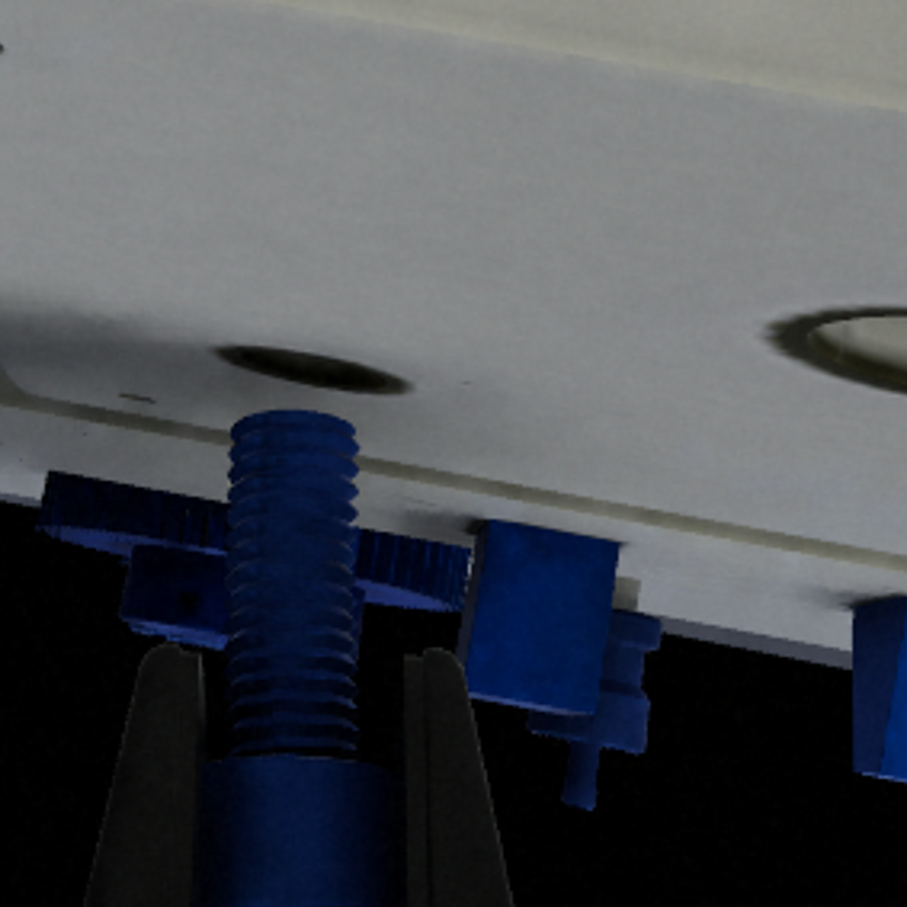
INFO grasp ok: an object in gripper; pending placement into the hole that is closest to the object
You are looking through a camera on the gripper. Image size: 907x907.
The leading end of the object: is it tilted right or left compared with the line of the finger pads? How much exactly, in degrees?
Left, 1 degree
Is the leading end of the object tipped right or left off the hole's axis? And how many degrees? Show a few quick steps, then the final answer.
Leading end at x=294, y=429
20 mm back along its center line: x=295, y=771
If it were straight, that would be at x=232, y=770
The difference has a component of 61.8 px right
At about 17.49 px/mm, that's 61.8 / 17.49 = 3.5 mm
Its tail end leans asin(3.5 / 20) = 10° that way, so its leading end points left
So: Left, 10 degrees
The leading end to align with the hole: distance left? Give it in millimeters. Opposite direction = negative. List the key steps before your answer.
Leading end at x=294, y=429, hole at x=313, y=370
Gap along the axis ≈ 4.1 mm
Pushed straight in, it lands at x=306, y=363
Its miss has a component of 8.1 px left
Scale that way ≈ 16.21 px/mm
Offset = 8.1 / 16.21 = 0.5 mm
So: -0.5
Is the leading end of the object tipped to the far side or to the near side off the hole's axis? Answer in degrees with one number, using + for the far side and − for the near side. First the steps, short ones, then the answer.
If it were straight, the object would be seen about 83° from end-on
It's seen about 72° from end-on
Its tail end leans 83 - 72 = 11° to the near side, so its leading end points to the far side
So: 11
